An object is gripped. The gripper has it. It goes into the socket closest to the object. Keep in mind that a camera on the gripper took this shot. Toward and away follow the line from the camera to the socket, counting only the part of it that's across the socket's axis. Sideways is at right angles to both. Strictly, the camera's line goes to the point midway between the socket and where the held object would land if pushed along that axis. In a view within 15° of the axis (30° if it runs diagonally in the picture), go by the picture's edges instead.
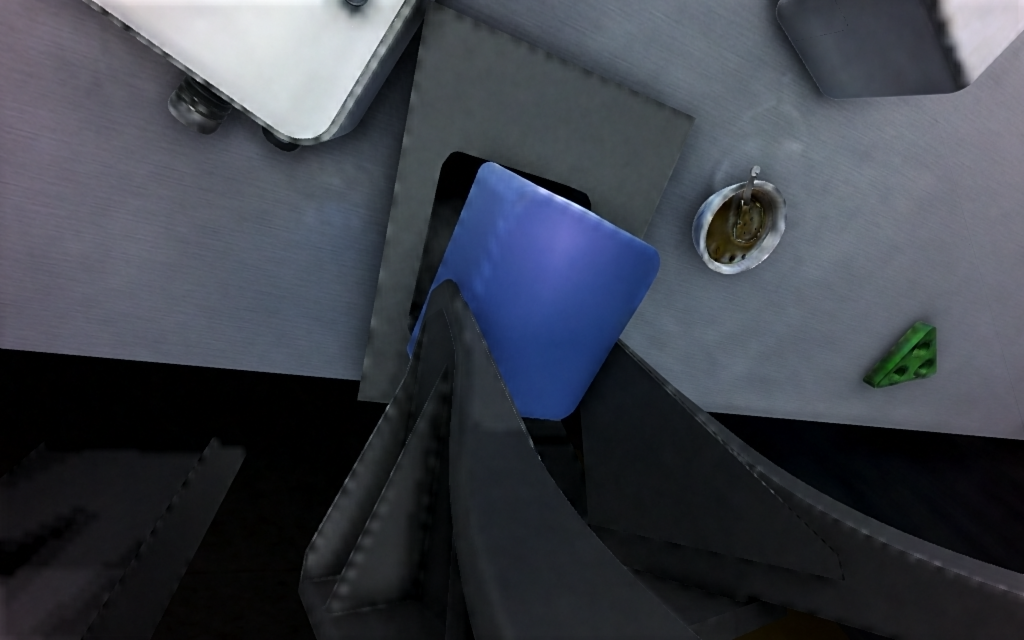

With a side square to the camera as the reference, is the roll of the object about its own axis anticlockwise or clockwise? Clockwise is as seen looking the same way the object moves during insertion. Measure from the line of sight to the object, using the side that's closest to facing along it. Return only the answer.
anticlockwise

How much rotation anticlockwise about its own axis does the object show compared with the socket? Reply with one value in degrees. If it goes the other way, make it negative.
-8.6

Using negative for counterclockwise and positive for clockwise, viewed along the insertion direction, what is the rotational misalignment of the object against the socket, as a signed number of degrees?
+8.6°

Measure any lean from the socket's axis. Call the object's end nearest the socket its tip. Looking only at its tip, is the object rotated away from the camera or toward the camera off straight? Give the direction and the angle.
Toward the camera, 7.5°

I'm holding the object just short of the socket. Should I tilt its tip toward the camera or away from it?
Away from the camera.

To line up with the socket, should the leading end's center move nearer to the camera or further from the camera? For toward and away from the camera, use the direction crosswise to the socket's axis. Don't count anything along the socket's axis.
nearer

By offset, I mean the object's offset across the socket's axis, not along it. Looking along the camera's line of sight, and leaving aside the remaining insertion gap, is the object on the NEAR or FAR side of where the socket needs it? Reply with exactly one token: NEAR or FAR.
FAR

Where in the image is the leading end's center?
(507, 284)

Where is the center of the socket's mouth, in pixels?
(497, 268)

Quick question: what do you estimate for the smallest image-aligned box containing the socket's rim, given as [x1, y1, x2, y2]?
[404, 145, 597, 357]

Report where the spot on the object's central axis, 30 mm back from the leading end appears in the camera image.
(543, 321)

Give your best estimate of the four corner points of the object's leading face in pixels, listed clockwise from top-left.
(482, 155), (606, 219), (524, 373), (403, 352)

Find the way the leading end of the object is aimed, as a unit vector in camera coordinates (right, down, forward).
[-0.39, -0.47, 0.79]

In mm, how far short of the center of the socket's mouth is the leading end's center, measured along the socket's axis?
11 mm

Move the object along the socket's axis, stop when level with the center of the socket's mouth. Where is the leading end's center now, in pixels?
(502, 274)

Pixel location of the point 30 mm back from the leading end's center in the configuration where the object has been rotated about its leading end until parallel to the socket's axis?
(526, 320)
